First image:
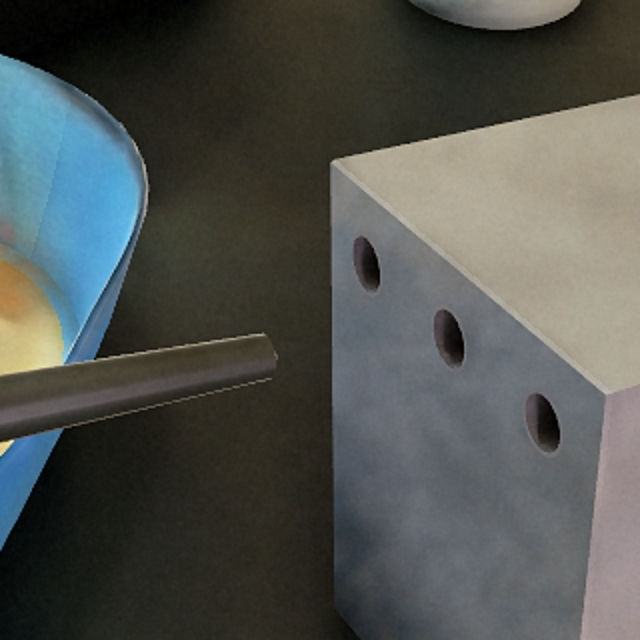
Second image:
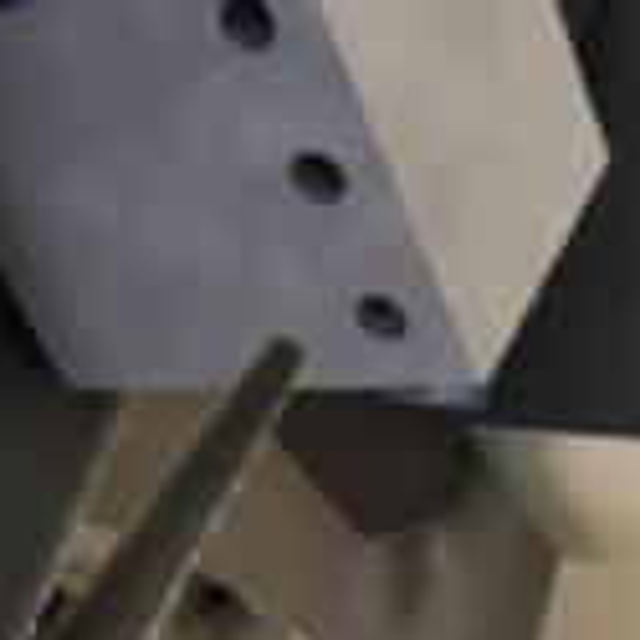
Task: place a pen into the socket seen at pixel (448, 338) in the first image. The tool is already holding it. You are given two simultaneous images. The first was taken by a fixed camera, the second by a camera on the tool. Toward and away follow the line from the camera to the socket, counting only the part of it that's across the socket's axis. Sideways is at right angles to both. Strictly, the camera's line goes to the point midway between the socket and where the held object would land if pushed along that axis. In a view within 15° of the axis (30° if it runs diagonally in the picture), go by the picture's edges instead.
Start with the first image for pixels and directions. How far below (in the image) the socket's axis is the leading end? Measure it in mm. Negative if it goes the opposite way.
-2.8
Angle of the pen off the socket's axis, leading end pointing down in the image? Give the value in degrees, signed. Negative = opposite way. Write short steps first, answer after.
Leading end at (276, 354)
10 mm back along its center line: (169, 375)
If it were straight, that would be at (168, 383)
The difference has a component of 7.6 px up in the image
At about 11.98 px/mm, that's 7.6 / 11.98 = 0.6 mm
Its tail end leans asin(0.6 / 10) = 3° that way, so its leading end points down in the image
So: 3
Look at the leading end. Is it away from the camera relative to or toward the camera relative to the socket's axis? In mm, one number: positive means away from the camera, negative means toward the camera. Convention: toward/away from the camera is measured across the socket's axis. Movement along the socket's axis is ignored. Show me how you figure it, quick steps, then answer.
The first image: leading end at (276, 354), socket at (448, 338)
The second image: leading end at (287, 347), socket at (317, 178)
Let g be the gap along the axis, d the offset away from the first image's camera, and s the offset downward in the first image
s ≈ -2.8 mm
In the first image it looks 14.8 mm out along the axis: 0.89 g + 0.46 d = 14.8
In the second image it looks 7.1 mm across the axis (right is positive): -1.0 d + 0.06 s = 7.1
Solving: g = 20.4 mm, d = -7.3 mm
So: -7.3
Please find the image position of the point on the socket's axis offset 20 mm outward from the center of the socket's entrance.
(260, 391)
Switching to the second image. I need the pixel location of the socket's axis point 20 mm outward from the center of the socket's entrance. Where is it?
(206, 305)
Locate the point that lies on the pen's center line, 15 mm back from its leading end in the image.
(205, 475)
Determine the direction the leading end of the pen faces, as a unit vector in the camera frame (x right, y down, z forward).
[0.35, -0.51, 0.79]
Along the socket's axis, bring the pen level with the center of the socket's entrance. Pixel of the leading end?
(392, 210)
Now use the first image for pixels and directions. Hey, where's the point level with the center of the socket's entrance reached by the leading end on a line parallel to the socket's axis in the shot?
(475, 300)
